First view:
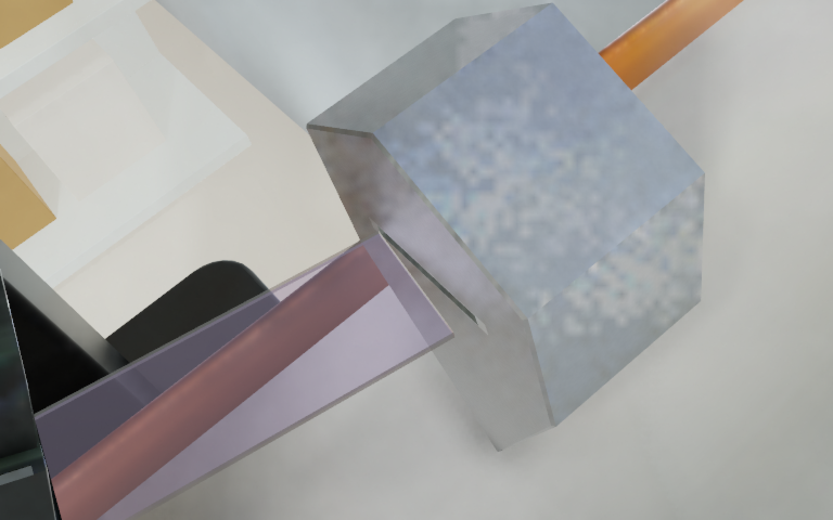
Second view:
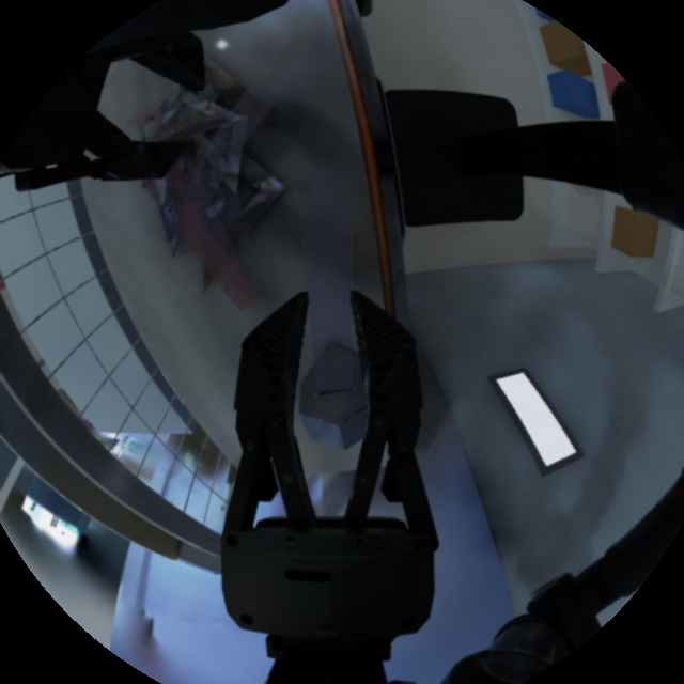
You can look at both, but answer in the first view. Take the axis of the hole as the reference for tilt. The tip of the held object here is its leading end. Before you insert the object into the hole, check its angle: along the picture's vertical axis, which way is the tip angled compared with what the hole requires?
Down
